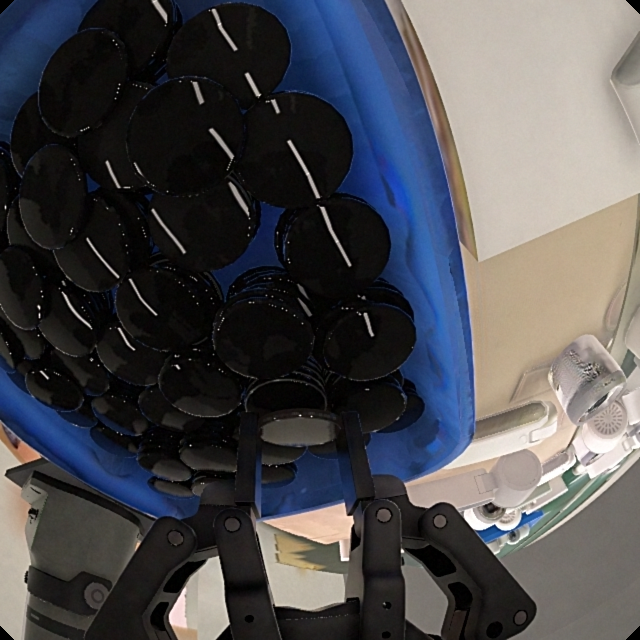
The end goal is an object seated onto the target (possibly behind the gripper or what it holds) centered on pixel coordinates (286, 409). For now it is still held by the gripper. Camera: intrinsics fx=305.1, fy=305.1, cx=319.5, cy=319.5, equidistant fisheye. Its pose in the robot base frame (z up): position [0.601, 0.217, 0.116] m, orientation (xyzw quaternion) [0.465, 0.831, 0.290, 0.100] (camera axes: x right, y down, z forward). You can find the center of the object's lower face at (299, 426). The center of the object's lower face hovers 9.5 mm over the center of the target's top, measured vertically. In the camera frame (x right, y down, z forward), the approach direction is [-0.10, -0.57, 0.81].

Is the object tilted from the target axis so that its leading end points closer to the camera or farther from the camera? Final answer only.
closer
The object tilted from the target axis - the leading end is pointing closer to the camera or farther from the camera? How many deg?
13° closer
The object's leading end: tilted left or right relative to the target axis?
right
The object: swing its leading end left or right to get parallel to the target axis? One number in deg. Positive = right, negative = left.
-2
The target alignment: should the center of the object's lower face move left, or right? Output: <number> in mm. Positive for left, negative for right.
5.3
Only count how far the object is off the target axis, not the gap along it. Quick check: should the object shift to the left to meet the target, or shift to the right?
It should shift to the left.
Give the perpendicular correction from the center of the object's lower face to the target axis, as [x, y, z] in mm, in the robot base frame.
[3.1, -4.3, 0.0]
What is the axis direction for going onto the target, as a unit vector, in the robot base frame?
[0.00, 0.00, -1.00]
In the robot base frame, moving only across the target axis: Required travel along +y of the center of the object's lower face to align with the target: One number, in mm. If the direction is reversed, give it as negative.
-4.3
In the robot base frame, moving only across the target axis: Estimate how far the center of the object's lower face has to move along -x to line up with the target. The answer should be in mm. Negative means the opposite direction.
-3.1
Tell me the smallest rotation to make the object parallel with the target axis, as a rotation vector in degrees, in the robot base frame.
[5, -12, 0]
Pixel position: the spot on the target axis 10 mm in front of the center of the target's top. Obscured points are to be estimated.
(286, 428)
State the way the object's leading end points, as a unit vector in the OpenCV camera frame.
[-0.06, -0.75, 0.66]
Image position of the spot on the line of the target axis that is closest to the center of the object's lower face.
(286, 427)
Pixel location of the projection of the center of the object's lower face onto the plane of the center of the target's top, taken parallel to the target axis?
(298, 408)
